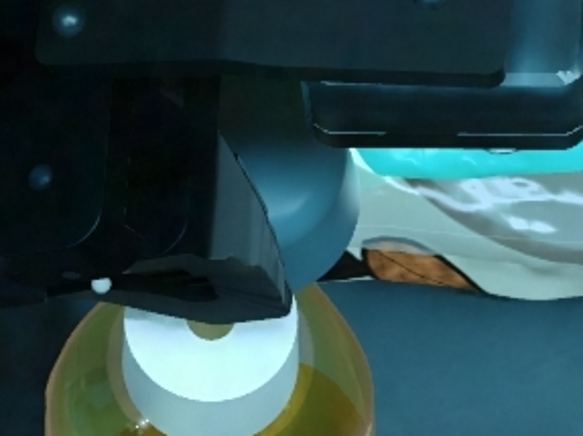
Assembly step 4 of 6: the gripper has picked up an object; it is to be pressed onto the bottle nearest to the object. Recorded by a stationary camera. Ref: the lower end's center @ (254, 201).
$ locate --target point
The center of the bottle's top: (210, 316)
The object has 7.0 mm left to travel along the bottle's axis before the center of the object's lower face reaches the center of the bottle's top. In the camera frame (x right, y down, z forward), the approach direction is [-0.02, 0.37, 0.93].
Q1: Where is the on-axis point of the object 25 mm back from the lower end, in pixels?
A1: (237, 146)

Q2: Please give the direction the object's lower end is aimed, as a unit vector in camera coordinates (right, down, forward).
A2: [0.09, 0.38, 0.92]

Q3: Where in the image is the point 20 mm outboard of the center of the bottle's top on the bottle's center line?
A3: (211, 275)

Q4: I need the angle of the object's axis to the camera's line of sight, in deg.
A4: 21°

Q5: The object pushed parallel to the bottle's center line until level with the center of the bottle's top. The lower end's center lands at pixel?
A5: (254, 216)

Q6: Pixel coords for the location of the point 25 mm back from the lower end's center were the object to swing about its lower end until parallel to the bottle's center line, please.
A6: (256, 147)

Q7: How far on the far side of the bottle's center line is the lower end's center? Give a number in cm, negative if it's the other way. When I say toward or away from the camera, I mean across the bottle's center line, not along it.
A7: +1.71

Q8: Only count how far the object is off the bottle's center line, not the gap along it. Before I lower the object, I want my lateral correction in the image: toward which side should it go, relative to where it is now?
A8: The left.
